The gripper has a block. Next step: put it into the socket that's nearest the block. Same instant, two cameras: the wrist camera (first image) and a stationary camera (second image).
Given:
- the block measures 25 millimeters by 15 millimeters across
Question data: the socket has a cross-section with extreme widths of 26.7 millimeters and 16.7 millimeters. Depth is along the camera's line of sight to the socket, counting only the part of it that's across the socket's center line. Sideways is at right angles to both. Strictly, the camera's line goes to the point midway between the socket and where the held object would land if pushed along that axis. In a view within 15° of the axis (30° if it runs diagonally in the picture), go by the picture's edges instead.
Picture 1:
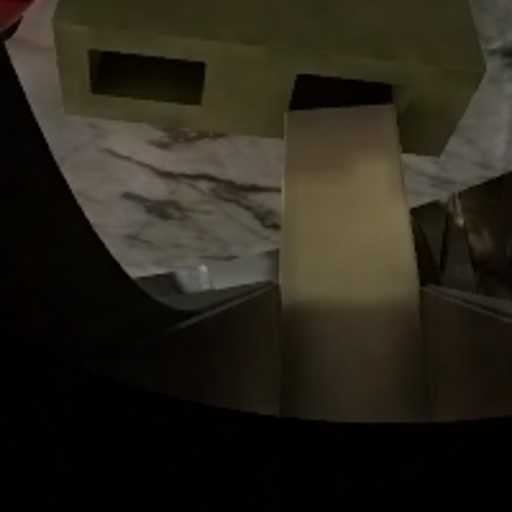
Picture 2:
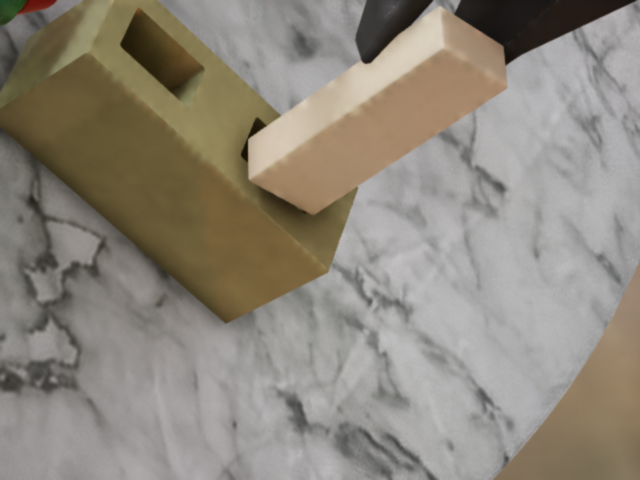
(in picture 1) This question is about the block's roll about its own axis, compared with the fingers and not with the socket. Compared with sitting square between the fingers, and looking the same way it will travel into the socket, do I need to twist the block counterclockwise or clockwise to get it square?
clockwise
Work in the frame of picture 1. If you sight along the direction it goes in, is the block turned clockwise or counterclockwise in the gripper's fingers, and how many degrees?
Counterclockwise, 5 degrees
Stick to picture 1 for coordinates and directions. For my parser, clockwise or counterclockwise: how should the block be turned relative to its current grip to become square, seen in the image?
clockwise
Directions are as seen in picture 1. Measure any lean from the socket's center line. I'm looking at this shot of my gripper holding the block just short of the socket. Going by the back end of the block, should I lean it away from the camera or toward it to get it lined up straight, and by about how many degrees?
Away from the camera, 6°
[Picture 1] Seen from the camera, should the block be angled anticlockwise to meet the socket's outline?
No
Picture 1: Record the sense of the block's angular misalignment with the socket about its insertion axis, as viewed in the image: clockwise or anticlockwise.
anticlockwise
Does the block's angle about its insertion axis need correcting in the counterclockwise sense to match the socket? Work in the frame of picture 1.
No.
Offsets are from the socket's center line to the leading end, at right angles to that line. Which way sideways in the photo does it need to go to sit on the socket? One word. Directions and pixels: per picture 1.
right
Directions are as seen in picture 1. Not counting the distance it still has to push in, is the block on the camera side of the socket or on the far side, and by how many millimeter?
On the far side, 6.4 mm.
